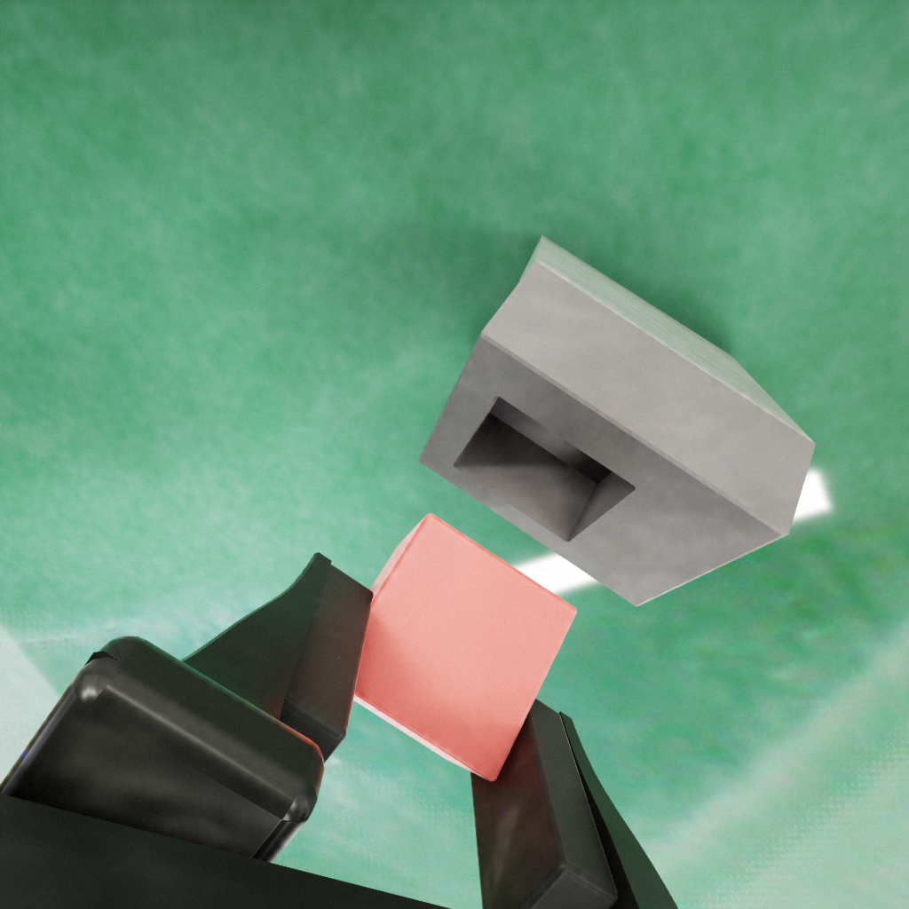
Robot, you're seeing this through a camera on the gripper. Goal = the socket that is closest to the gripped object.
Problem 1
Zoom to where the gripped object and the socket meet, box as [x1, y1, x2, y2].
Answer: [200, 340, 740, 880]
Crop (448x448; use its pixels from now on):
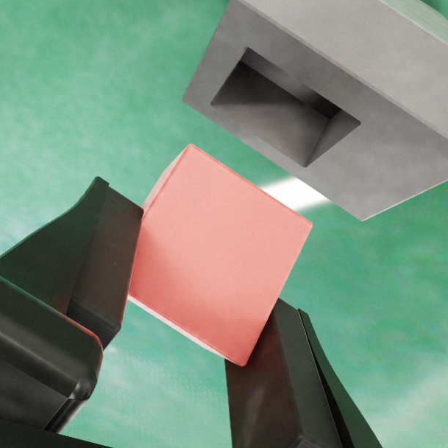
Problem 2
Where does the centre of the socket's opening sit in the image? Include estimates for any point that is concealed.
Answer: (278, 112)
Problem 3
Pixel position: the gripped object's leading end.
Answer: (231, 193)
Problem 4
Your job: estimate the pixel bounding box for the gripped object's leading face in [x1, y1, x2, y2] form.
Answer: [164, 141, 315, 234]
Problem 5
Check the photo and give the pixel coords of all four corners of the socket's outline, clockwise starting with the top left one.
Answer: (245, 45), (362, 122), (304, 168), (209, 104)
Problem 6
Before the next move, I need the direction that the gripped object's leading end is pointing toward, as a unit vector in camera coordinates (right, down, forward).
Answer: [0.49, -0.78, 0.39]
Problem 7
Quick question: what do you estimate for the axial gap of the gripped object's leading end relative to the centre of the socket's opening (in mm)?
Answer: 29.1 mm
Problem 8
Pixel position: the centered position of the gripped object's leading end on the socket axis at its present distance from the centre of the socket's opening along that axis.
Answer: (231, 192)
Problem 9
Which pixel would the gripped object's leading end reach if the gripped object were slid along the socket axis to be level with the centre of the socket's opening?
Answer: (278, 113)
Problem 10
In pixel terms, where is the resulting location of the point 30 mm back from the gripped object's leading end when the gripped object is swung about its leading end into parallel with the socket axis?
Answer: (172, 294)
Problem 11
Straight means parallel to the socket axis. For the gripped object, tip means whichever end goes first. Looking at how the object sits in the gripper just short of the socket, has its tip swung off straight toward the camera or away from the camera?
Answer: Its tip has swung 8° toward the camera.
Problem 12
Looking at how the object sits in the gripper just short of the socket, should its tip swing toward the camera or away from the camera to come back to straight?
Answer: Its tip should swing 8° away from the camera.
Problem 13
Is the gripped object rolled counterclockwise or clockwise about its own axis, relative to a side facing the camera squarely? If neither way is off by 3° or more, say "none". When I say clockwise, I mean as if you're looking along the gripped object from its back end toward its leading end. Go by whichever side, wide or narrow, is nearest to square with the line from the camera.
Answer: clockwise
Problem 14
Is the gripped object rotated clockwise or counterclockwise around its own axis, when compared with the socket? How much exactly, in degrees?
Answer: clockwise, 4°
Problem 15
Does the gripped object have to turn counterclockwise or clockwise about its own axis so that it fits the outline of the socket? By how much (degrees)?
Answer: counterclockwise, 4°
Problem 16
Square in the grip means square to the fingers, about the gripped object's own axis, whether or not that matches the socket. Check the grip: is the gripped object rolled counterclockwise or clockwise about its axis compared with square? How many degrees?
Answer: counterclockwise, 7°
